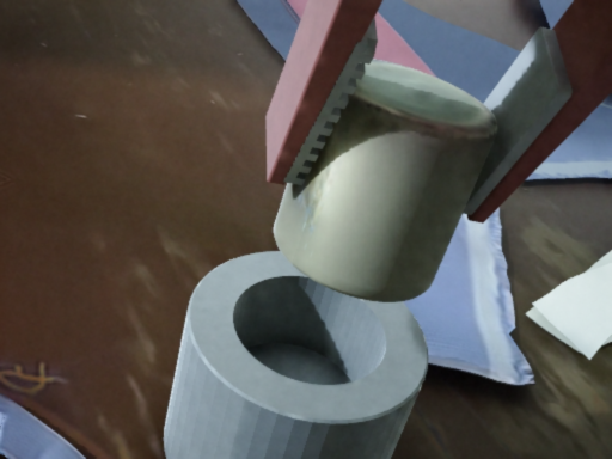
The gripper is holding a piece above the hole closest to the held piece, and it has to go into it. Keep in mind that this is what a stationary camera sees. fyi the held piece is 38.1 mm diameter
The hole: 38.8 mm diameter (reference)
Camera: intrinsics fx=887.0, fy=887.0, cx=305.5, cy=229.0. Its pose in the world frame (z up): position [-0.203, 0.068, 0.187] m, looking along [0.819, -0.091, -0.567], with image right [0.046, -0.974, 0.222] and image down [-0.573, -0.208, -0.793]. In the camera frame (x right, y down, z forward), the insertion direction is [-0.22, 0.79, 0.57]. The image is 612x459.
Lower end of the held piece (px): (351, 255)
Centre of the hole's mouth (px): (310, 326)
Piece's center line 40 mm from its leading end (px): (412, 95)
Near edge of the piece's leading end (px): (340, 296)
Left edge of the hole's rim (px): (235, 302)
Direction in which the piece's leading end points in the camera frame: [-0.29, 0.84, 0.45]
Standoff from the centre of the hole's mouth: 26.0 mm
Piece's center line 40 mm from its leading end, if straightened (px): (401, 102)
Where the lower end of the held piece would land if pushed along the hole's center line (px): (325, 338)
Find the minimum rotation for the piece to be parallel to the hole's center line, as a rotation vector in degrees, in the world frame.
[-4, -7, 0]
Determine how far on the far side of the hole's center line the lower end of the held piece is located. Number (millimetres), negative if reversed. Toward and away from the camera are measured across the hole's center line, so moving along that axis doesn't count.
-2.4
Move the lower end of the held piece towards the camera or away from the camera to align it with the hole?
Away
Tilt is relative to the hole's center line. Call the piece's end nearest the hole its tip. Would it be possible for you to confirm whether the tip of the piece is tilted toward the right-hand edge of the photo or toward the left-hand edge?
It is tilted toward the left-hand edge.
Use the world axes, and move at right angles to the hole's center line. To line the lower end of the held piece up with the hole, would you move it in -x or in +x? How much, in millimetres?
+x, 3.1 mm
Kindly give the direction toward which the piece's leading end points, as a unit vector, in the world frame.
[-0.13, 0.07, -0.99]
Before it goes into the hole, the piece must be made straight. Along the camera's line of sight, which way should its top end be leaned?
Toward the camera
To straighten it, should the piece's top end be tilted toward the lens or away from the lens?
Toward the lens, 7.8 degrees.
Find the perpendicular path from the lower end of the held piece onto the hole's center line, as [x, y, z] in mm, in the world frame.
[3.1, 3.8, 0.0]
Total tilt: 8.2 deg
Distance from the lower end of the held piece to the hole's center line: 4.9 mm
